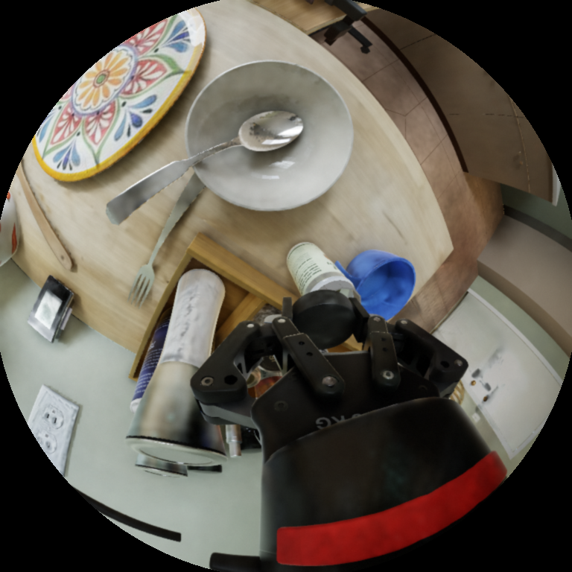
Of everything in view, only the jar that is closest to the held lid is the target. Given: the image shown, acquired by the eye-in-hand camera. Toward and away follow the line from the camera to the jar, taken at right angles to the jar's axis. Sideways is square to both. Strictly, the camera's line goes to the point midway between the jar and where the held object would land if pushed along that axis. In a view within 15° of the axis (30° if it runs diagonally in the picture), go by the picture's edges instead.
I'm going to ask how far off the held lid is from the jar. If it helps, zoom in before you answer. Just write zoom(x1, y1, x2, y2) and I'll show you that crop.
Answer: zoom(220, 230, 380, 390)
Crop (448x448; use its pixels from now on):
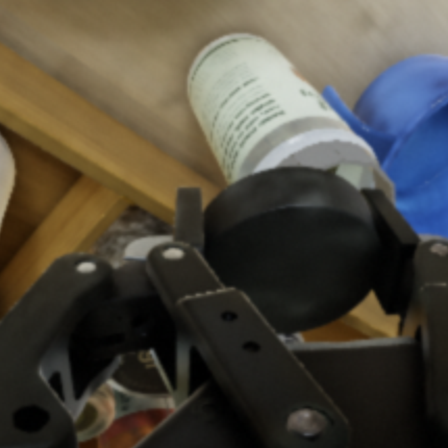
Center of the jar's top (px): [331, 223]
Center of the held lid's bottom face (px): [283, 238]
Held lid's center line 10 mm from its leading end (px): [288, 263]
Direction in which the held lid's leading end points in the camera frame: [-0.01, -0.58, 0.82]
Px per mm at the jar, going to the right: 3.3
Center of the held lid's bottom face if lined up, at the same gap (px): [338, 234]
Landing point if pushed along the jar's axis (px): [277, 227]

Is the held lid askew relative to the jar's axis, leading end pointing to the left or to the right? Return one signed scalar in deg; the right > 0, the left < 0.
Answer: 11.7

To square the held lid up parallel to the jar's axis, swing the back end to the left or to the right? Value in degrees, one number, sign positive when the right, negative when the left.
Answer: 11.7

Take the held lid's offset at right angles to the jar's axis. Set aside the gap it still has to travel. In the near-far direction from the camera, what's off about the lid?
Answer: It's too near the camera.
